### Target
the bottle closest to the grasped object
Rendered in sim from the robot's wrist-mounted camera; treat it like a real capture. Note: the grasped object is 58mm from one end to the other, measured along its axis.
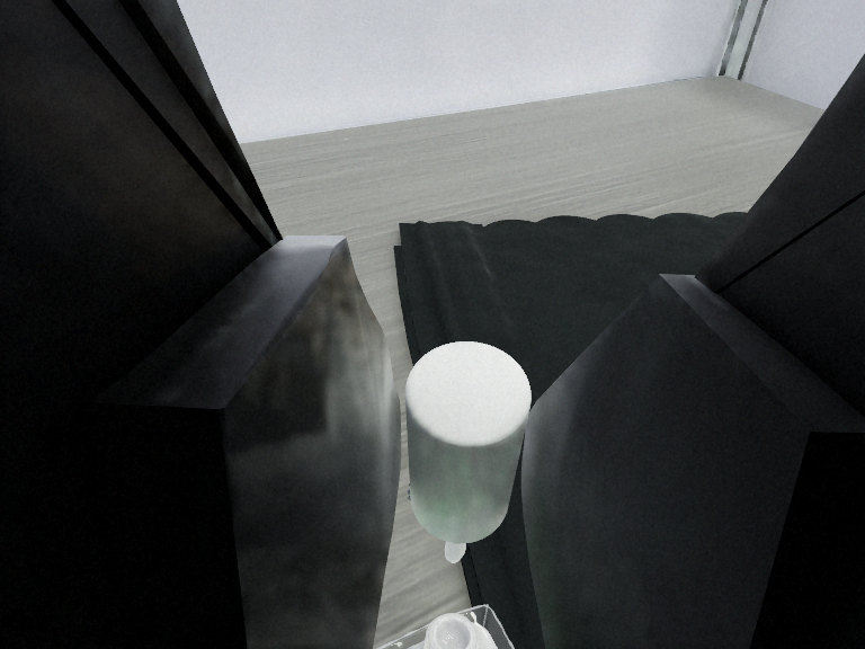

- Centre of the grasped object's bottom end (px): (454, 557)
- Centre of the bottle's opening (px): (453, 635)
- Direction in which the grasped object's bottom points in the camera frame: [0.00, 0.64, 0.77]
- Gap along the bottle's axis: 25.2 mm
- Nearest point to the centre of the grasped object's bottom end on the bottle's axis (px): (462, 566)
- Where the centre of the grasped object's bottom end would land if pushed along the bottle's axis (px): (446, 625)
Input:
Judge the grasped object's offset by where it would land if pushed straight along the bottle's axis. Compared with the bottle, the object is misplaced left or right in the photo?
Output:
Left
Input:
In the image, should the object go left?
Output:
No
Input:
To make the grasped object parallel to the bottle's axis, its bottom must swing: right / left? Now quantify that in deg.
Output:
1° left
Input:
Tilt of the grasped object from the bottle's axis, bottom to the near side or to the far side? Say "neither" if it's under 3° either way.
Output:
Far side
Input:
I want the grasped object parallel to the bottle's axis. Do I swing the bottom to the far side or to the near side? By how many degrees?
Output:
14° to the near side
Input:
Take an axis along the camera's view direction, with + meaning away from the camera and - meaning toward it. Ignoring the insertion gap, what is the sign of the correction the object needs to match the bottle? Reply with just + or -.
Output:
-
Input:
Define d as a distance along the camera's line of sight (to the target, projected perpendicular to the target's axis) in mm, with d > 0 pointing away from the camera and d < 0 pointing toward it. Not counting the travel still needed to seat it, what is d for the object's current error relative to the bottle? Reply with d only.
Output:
1.7
